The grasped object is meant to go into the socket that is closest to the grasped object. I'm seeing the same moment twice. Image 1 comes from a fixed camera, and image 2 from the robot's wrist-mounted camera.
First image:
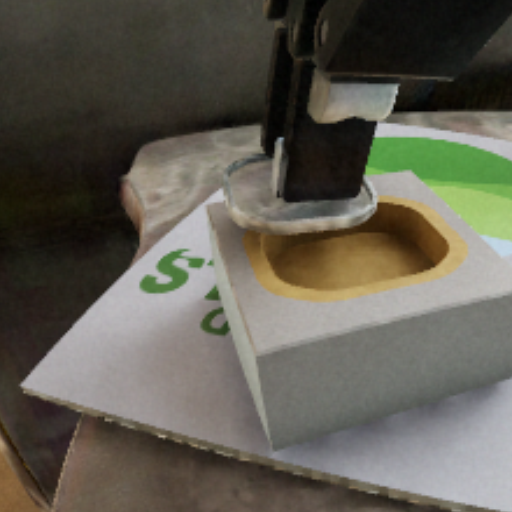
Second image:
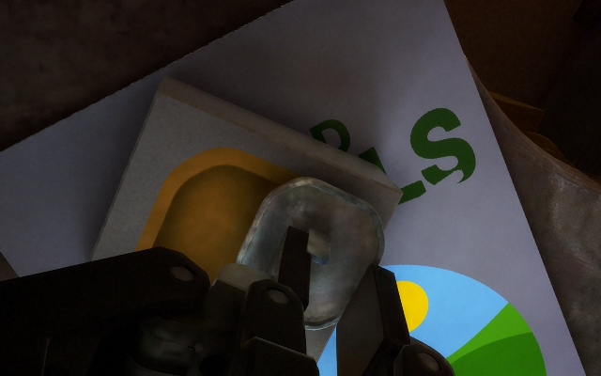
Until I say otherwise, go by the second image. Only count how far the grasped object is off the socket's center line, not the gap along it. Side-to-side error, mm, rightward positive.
20 mm
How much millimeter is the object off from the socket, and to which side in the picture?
20 mm to the right
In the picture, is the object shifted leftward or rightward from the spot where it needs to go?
It's shifted rightward.
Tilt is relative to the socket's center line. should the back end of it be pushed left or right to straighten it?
right
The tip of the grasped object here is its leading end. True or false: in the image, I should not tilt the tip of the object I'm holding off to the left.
False
